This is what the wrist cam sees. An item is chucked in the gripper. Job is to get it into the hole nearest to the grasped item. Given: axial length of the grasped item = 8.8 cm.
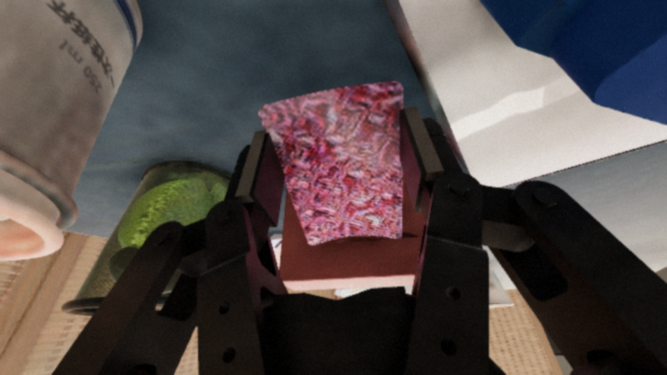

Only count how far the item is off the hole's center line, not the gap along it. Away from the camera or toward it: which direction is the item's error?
Toward the camera.
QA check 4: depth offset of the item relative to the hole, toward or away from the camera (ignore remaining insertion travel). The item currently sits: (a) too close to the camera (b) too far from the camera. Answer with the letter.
a
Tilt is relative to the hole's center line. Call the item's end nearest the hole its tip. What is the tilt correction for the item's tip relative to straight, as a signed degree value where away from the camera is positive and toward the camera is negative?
+20°
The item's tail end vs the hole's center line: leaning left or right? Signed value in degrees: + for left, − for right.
3
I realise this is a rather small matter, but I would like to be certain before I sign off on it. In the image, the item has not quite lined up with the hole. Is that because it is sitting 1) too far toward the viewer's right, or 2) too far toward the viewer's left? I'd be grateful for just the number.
2
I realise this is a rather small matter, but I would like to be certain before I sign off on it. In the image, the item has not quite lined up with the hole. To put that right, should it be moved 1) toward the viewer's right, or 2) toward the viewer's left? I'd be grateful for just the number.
1
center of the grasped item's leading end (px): (354, 239)
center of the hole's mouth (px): (375, 234)
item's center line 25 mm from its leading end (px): (349, 209)
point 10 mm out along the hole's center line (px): (375, 229)
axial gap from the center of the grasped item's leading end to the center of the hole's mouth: 27.2 mm
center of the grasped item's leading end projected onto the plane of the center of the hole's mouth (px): (357, 251)
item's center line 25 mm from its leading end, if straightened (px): (351, 223)
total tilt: 20°
